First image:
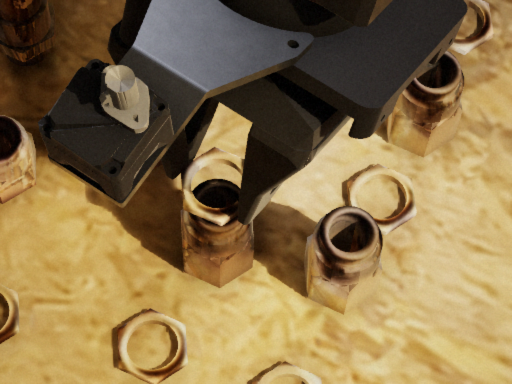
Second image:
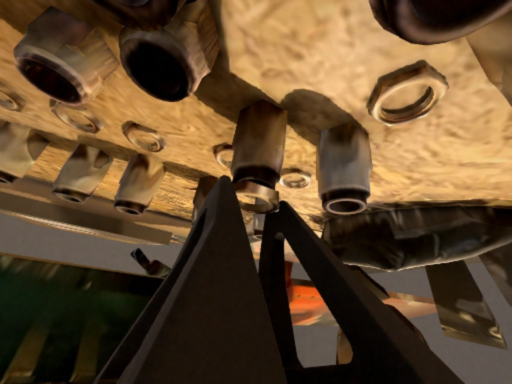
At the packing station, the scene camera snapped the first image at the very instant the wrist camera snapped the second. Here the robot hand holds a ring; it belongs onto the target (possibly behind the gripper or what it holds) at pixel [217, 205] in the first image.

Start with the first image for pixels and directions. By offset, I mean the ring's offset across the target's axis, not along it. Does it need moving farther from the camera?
No.
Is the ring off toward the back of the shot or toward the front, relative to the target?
Toward the back
